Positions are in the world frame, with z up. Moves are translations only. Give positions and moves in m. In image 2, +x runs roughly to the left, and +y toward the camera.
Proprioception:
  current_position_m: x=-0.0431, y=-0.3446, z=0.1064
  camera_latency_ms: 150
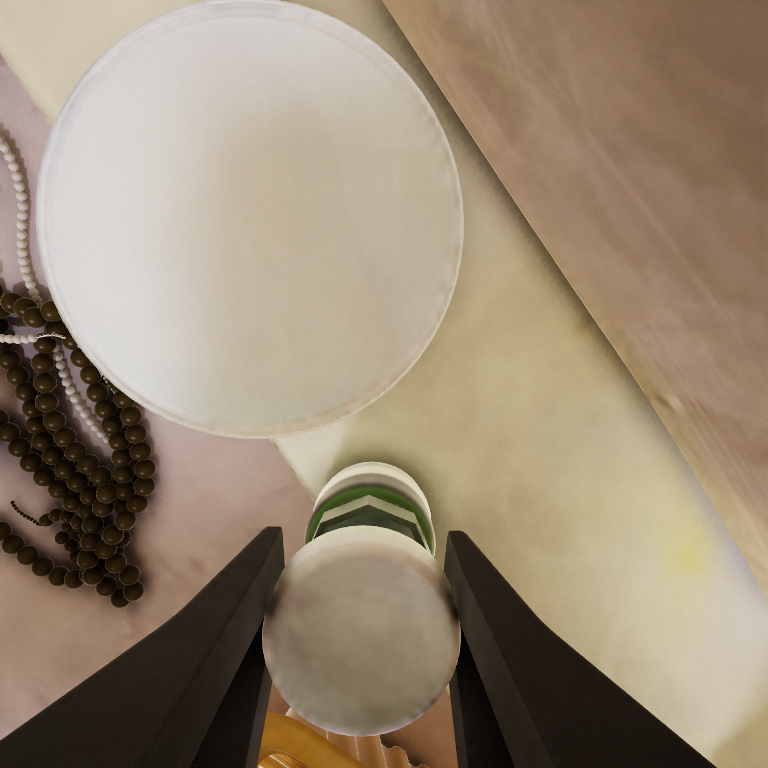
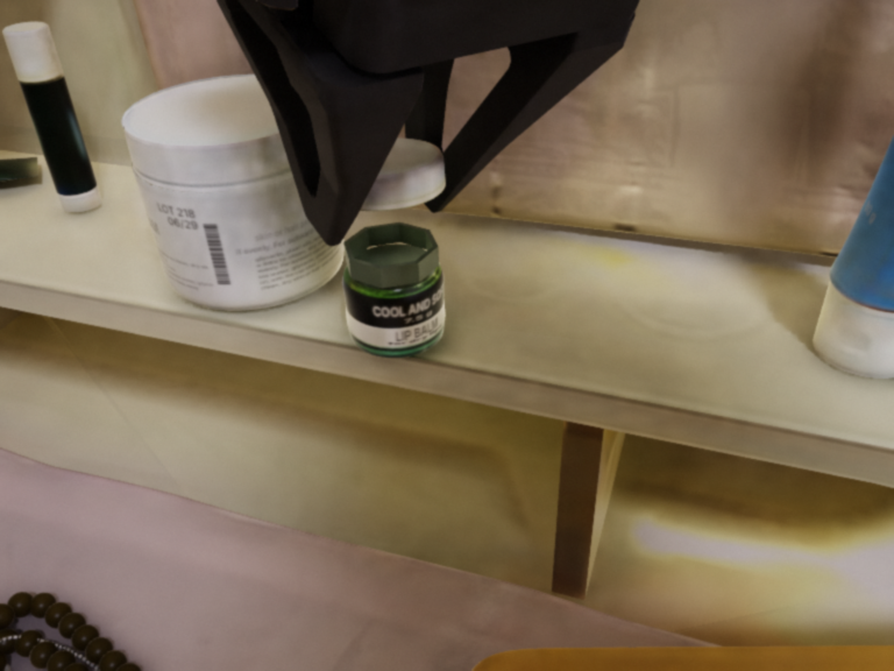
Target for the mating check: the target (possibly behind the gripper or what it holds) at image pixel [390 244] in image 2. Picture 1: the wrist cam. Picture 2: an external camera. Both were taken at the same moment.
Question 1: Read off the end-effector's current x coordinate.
-0.0431

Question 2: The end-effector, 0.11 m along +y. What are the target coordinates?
x=-0.0431, y=-0.2346, z=0.1064

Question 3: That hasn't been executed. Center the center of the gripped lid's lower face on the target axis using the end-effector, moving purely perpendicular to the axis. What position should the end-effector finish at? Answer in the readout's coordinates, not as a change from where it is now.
x=-0.0431, y=-0.3450, z=0.1064
